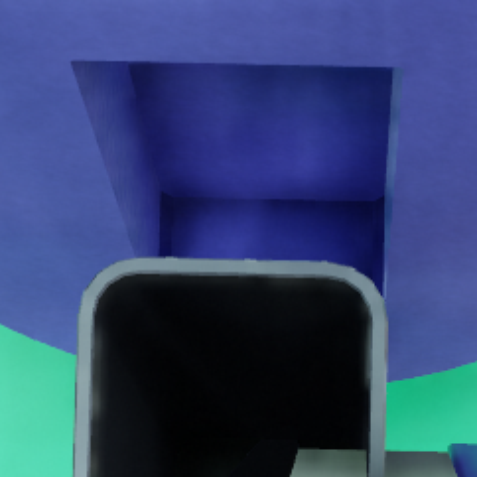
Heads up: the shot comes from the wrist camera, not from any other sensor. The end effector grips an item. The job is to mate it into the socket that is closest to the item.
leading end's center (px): [256, 359]
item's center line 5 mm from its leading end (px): [255, 400]
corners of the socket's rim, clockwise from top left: [69, 60], [403, 67], [382, 330], [158, 326]
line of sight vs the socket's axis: 59.1°
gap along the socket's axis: 17.2 mm
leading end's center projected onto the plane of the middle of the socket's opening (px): [259, 224]
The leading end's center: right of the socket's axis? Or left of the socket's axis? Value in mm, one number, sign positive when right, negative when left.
+0.3
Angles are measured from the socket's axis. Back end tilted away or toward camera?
away
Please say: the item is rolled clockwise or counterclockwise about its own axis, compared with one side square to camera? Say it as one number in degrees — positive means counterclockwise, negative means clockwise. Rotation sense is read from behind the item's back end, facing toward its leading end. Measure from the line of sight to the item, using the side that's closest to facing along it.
+5.3
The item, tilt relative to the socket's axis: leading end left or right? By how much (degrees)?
0.2° right
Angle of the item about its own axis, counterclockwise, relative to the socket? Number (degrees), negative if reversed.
+0.5
